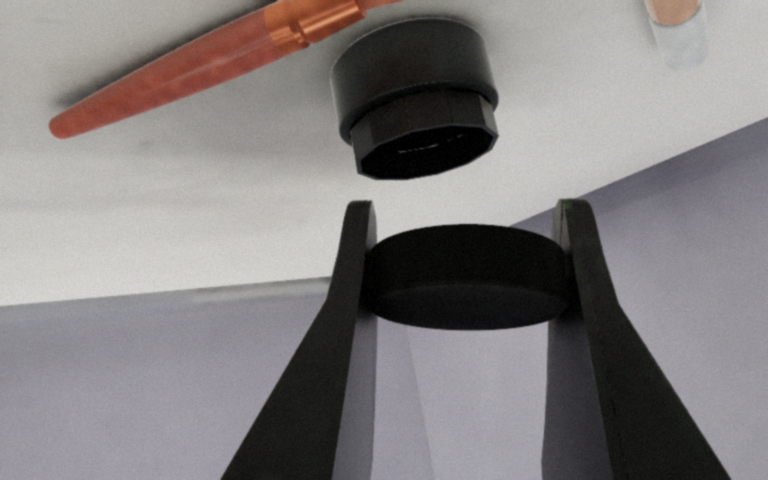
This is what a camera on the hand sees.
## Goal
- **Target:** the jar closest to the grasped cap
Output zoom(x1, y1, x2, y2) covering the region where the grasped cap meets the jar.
zoom(240, 0, 670, 430)
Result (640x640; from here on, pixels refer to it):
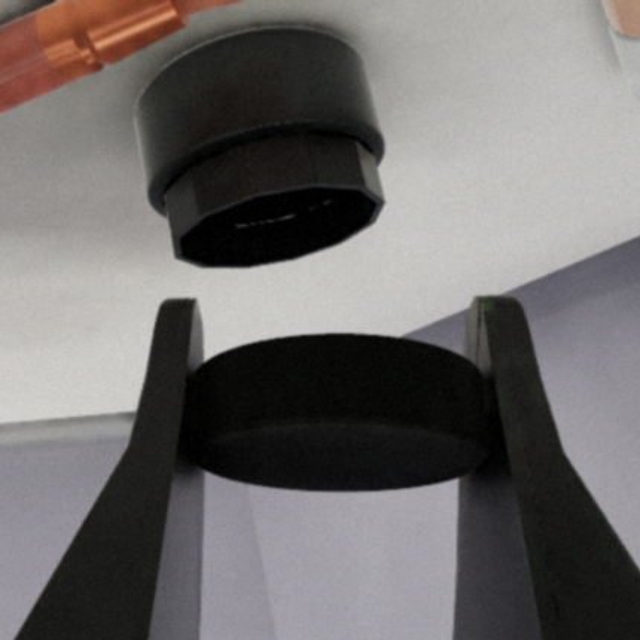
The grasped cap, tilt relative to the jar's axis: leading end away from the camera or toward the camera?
Away
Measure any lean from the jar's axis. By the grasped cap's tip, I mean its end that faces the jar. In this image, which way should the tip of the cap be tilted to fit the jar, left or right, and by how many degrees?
Left, 11.1 degrees
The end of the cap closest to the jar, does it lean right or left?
It leans right.
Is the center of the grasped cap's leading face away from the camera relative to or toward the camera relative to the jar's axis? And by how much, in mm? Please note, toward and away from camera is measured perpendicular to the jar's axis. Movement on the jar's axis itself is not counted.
Toward, 14.1 mm
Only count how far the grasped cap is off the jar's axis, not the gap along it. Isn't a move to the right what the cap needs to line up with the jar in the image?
No
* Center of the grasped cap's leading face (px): (333, 385)
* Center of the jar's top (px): (277, 230)
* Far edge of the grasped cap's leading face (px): (335, 425)
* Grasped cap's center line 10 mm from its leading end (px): (334, 444)
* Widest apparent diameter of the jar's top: 215 px
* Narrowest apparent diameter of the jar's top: 72 px
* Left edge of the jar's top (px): (172, 254)
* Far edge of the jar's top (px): (284, 261)
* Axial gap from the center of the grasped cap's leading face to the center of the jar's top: 33.5 mm
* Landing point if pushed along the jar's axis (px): (293, 199)
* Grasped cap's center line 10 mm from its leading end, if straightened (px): (346, 444)
